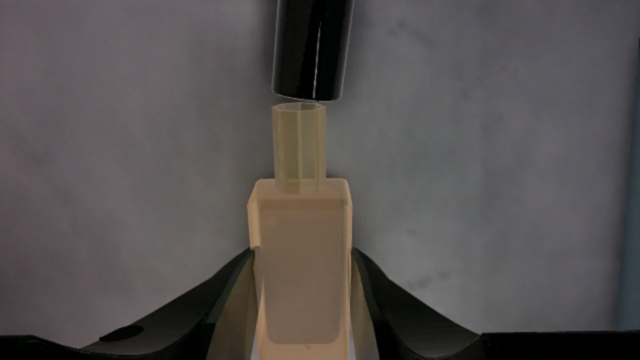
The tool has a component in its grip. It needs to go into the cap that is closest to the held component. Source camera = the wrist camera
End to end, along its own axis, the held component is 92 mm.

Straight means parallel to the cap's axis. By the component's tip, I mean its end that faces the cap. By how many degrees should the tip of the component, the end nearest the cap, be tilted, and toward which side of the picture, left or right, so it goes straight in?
7° to the right
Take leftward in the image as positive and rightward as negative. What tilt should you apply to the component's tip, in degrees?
-7°
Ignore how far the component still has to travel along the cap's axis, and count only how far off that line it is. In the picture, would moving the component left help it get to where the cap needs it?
No
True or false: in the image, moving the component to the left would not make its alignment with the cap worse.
False
